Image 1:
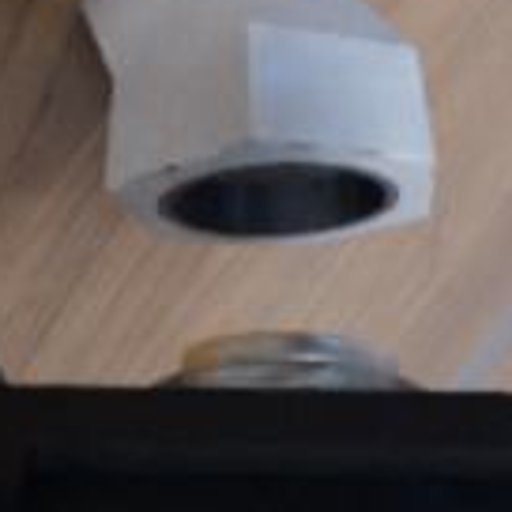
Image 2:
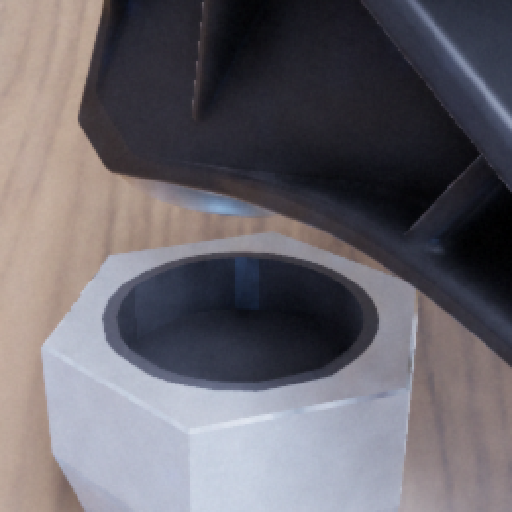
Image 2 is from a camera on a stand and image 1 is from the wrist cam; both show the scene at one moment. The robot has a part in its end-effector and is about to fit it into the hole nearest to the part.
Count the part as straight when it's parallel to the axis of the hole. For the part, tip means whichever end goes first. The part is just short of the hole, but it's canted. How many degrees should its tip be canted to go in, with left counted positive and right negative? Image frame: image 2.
-6.4°
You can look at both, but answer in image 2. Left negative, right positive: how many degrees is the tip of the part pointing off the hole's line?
-6.4°
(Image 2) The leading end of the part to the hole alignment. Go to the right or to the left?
right
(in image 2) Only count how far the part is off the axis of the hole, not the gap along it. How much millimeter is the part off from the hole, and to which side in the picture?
2 mm to the left
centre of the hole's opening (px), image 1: [279, 205]
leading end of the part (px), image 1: [290, 358]
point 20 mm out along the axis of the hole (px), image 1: [284, 310]
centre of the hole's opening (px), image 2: [238, 313]
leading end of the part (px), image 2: [227, 168]
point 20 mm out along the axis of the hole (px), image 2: [238, 213]
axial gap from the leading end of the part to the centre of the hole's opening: 28 mm
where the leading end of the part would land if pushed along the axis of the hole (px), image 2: [229, 310]
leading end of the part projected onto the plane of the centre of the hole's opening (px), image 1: [283, 207]
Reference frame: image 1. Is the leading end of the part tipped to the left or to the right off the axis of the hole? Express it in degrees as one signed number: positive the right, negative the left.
+4.2
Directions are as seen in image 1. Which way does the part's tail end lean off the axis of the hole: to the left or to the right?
left
